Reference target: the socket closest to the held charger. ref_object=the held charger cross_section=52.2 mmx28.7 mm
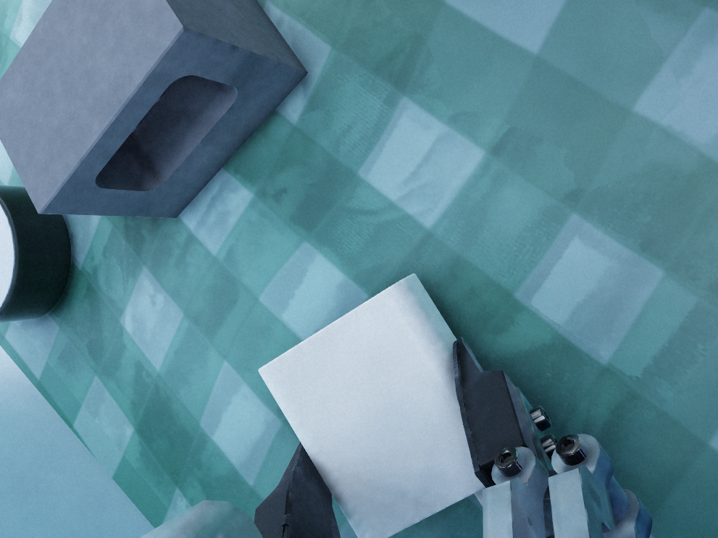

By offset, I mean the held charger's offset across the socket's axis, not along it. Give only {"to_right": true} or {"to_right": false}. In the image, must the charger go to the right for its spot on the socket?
{"to_right": false}
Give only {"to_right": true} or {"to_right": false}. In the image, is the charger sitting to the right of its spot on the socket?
{"to_right": true}
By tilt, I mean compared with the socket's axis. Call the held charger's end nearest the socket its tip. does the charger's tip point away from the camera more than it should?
no
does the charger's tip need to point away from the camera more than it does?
yes
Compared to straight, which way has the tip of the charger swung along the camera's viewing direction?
Toward the camera
